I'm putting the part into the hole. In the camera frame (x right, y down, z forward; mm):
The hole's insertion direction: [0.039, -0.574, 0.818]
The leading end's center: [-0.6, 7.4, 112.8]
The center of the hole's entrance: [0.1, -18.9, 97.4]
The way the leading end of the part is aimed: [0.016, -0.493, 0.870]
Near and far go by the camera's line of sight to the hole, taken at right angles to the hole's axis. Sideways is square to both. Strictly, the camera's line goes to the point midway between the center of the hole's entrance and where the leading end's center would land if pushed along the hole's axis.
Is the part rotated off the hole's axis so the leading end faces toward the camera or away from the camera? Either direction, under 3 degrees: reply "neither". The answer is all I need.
Away
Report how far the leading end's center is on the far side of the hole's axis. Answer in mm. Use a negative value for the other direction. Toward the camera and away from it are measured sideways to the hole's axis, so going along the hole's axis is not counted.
+30.3
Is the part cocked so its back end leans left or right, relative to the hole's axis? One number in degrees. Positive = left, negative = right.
-1.0
